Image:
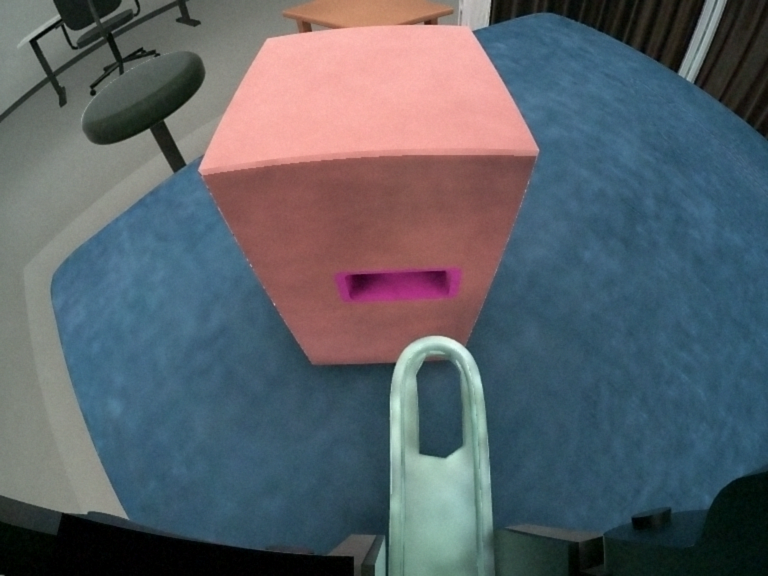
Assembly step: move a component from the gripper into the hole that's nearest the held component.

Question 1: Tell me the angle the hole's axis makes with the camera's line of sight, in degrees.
59°
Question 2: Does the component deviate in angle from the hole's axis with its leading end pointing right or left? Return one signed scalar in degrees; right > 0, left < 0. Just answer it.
1
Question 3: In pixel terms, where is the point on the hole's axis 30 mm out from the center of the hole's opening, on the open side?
(405, 410)
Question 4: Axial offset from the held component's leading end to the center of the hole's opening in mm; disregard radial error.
11.2 mm
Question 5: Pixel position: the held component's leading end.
(433, 340)
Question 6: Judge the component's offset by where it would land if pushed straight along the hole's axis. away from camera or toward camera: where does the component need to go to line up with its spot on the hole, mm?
toward camera, 9.0 mm
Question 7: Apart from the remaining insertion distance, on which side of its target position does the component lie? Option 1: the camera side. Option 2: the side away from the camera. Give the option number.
2
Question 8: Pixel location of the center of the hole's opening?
(399, 286)
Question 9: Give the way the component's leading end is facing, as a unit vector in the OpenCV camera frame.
[0.00, -0.85, 0.53]
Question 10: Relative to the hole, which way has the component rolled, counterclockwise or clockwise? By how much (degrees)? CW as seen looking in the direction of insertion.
clockwise, 1°
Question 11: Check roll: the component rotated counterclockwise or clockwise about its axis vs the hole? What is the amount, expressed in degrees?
clockwise, 1°
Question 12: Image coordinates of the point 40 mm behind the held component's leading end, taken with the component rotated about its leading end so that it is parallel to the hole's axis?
(445, 506)
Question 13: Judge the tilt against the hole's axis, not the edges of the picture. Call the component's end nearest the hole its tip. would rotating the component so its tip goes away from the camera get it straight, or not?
no
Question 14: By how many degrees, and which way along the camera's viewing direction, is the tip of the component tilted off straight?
2° away from the camera
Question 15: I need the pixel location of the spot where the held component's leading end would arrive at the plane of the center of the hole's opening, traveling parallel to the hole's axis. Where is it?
(429, 301)
